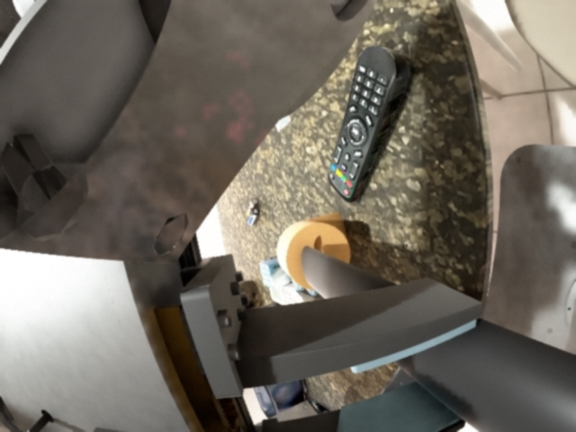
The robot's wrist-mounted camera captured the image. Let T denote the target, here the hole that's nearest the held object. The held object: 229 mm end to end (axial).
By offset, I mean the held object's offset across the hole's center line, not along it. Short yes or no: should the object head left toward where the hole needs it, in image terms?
No

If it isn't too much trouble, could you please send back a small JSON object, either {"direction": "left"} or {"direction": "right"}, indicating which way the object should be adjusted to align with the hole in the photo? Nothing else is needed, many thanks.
{"direction": "right"}

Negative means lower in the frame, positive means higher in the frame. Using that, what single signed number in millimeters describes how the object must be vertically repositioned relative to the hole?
+7.2 mm
